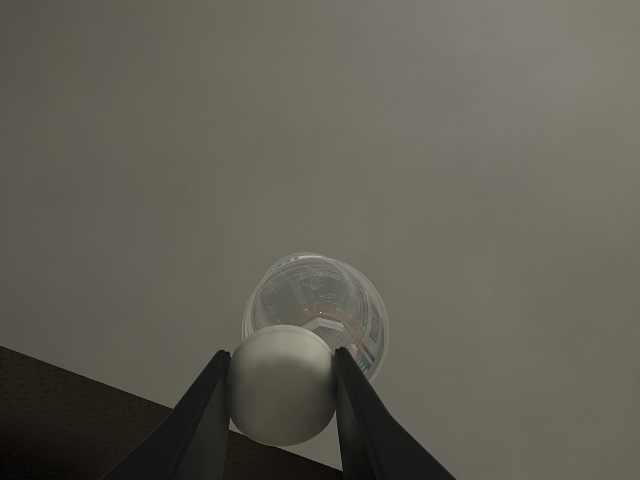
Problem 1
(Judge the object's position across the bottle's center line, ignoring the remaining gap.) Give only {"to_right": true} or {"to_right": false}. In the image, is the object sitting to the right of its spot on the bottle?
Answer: {"to_right": false}
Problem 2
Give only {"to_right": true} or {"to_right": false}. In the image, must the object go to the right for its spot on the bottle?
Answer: {"to_right": true}
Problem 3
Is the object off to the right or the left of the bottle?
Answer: It's off to the left.
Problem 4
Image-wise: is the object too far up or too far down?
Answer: Too far up
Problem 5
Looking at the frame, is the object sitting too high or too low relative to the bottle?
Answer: Too high
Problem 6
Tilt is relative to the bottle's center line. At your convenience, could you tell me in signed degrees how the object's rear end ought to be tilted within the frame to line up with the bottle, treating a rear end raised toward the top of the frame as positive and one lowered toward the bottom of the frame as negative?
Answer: +17°
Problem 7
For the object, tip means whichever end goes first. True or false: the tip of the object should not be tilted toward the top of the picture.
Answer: True
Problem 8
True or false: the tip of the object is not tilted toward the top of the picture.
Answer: False
